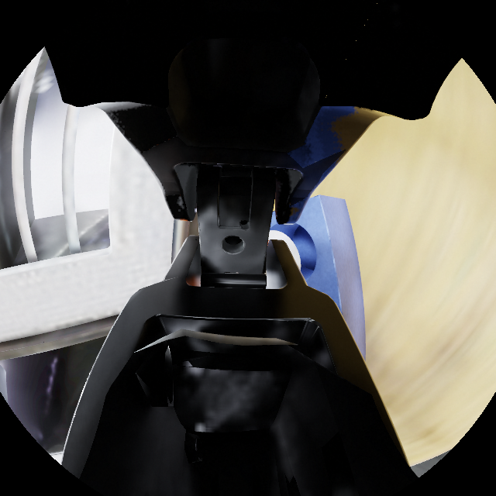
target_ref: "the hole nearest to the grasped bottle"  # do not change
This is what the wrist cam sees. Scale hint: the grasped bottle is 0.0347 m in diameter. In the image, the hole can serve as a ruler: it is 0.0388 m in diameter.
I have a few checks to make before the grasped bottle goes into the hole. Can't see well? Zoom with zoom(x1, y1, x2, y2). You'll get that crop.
zoom(220, 190, 340, 310)
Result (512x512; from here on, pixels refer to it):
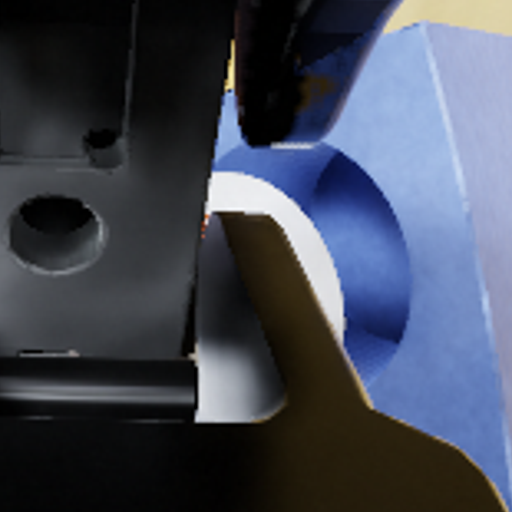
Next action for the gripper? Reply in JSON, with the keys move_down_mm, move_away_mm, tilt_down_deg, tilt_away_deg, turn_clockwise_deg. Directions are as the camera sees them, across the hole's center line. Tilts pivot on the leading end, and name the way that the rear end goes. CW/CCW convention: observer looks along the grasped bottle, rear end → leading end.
{"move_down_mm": -1.8, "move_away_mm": -1.8, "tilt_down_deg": 1, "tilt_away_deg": -4, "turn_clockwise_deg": 0}
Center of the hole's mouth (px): (286, 273)
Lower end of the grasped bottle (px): (238, 303)
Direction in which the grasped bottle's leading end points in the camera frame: [0.76, -0.16, 0.63]
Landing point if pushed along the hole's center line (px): (280, 289)
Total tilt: 4 degrees
